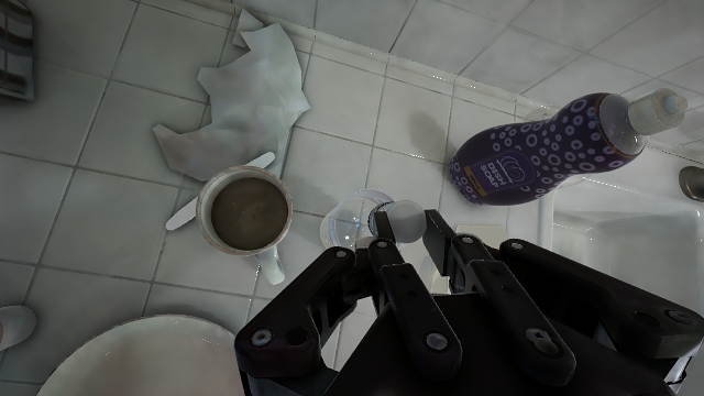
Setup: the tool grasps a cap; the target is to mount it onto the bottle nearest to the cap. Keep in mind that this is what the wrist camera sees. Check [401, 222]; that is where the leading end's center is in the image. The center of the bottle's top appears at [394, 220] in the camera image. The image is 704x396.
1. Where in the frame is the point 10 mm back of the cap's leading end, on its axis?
[405, 221]

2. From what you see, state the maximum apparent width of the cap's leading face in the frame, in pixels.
43

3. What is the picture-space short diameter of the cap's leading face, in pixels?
41

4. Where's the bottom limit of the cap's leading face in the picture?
[406, 243]

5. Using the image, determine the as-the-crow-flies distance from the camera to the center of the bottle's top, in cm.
19.0 cm

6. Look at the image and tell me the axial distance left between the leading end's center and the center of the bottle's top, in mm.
12

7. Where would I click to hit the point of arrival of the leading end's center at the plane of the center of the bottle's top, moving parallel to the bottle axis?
[394, 223]

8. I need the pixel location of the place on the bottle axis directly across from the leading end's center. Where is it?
[400, 219]

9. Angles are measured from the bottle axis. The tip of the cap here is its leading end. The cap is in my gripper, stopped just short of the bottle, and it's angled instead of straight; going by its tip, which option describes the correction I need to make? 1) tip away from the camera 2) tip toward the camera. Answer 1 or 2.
2

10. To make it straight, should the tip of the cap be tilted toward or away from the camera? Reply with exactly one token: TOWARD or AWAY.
TOWARD
